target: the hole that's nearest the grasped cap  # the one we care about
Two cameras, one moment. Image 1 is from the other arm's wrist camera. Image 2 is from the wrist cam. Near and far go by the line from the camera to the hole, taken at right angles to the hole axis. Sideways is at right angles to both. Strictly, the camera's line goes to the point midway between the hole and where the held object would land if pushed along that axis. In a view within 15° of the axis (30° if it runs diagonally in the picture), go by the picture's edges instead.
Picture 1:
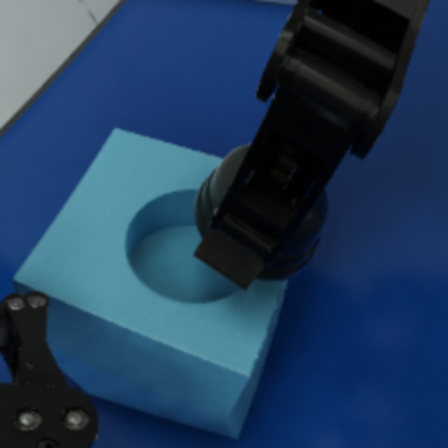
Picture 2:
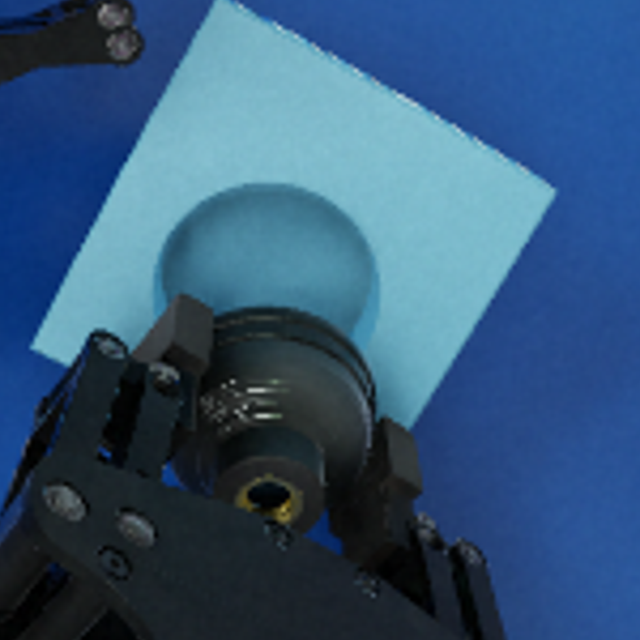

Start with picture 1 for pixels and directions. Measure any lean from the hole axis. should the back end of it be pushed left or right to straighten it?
left
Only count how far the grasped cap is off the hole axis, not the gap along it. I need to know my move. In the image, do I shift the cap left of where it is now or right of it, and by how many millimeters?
Left of it, 17.4 mm
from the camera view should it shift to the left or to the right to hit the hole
to the left
